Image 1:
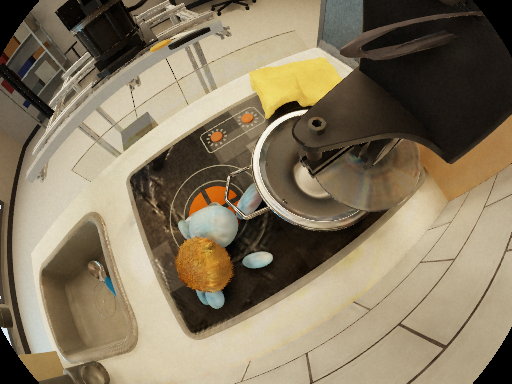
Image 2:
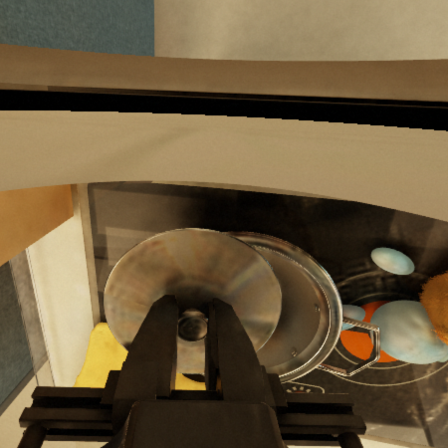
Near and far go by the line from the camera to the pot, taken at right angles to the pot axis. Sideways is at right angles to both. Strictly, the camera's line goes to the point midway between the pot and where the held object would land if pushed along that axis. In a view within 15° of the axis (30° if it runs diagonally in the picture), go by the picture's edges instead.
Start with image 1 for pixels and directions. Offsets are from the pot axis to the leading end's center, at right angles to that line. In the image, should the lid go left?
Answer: Yes

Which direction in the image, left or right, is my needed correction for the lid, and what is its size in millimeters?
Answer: Left, 27 mm

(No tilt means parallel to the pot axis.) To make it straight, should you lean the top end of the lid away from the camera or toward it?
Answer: away

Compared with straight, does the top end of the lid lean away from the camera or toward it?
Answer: toward

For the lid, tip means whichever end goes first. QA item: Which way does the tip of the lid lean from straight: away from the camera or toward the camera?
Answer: The tip leans 9° away from the camera.

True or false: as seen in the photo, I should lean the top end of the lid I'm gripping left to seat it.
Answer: False

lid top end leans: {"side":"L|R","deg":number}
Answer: {"side":"L","deg":3}
